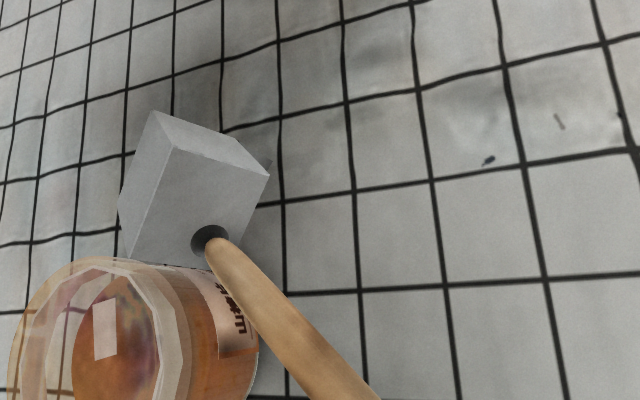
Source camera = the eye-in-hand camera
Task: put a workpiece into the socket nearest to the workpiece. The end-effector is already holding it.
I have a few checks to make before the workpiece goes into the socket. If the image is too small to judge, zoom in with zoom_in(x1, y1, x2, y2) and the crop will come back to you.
zoom_in(170, 200, 310, 340)
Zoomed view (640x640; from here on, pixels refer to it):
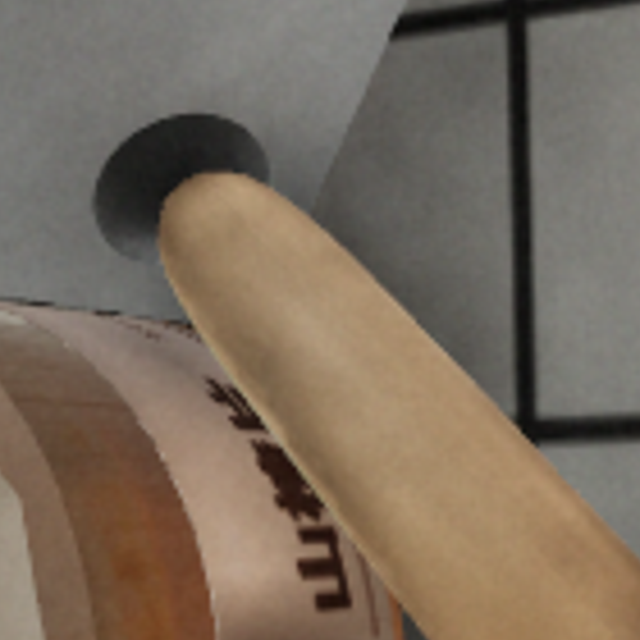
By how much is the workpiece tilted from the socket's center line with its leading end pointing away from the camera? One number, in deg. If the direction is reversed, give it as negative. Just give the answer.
-18
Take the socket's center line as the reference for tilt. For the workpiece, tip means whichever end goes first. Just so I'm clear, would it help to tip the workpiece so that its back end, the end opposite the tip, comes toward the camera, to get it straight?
Yes
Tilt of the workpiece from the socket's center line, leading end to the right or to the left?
Left
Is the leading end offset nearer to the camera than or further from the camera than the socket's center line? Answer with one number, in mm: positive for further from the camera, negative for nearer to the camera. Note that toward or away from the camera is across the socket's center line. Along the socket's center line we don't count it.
-1
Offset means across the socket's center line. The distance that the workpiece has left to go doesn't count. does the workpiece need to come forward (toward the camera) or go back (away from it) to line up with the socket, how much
back, 1 mm
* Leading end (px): (194, 201)
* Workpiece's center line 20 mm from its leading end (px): (330, 361)
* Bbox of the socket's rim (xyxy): [93, 113, 269, 266]
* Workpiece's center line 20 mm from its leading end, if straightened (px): (265, 338)
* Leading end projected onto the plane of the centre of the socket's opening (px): (183, 181)
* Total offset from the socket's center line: 1 mm
